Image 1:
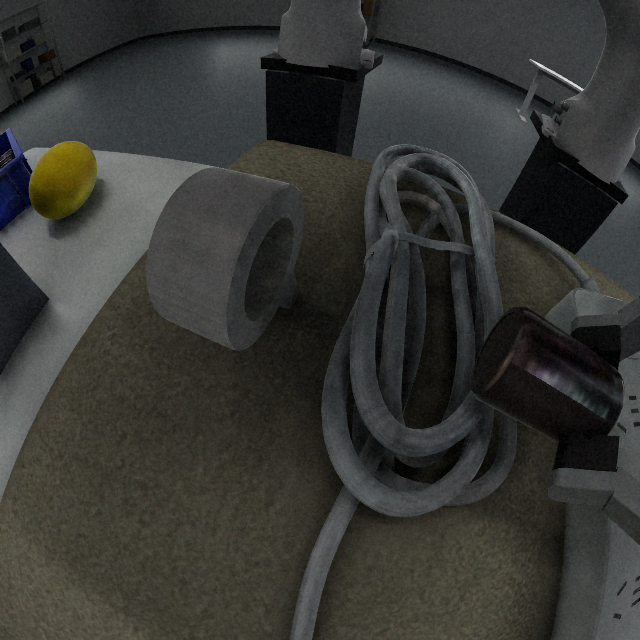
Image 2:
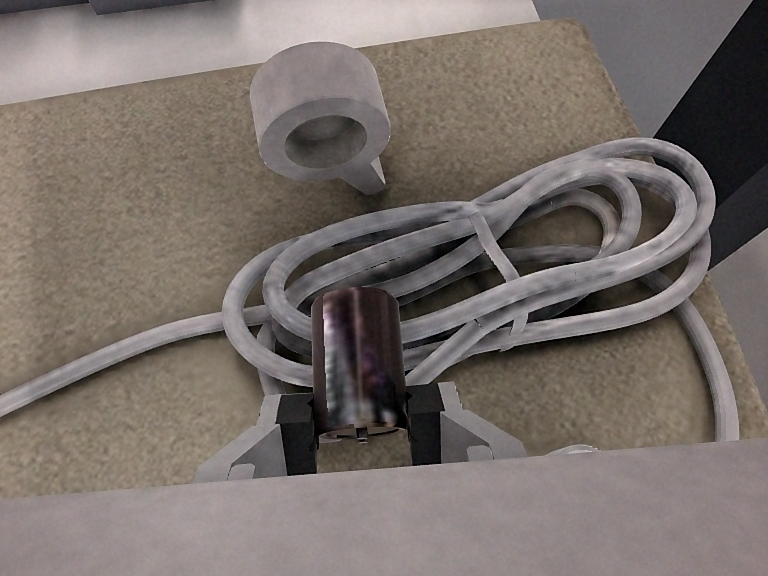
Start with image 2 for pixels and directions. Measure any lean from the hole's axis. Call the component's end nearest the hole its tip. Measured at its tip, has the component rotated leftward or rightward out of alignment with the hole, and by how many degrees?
Rightward, 8°

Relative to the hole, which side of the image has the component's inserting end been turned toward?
Right

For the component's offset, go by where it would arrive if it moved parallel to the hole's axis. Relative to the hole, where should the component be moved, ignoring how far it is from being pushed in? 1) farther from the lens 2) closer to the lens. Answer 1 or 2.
1

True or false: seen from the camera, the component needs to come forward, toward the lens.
False

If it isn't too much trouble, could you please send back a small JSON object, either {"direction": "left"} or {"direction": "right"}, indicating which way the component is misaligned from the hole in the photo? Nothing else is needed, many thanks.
{"direction": "left"}
